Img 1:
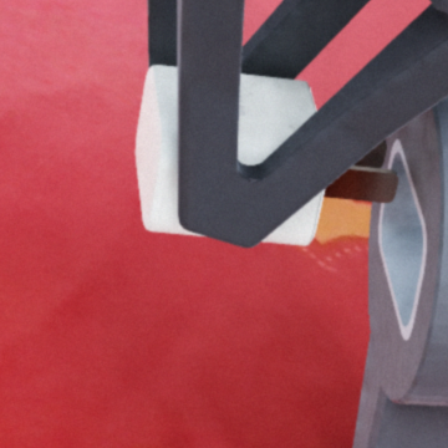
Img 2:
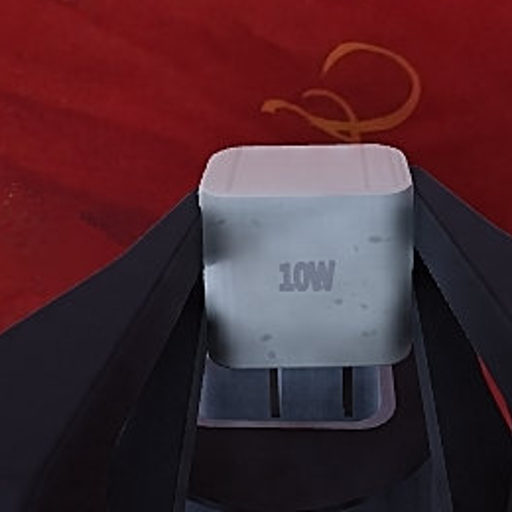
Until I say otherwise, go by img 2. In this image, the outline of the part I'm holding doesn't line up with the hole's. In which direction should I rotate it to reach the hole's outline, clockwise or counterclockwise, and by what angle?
Clockwise, 2°.
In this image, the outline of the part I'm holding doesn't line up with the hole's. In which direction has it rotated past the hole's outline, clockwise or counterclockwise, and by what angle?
Counterclockwise, 2°.
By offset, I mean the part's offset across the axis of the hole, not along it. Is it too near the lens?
Yes
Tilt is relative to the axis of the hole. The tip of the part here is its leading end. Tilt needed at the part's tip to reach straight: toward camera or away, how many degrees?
Toward, 3°
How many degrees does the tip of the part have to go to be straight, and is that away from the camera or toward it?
3°, toward the camera
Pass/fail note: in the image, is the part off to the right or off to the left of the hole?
Off to the right
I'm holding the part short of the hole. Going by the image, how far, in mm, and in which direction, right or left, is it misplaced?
4.3 mm, right
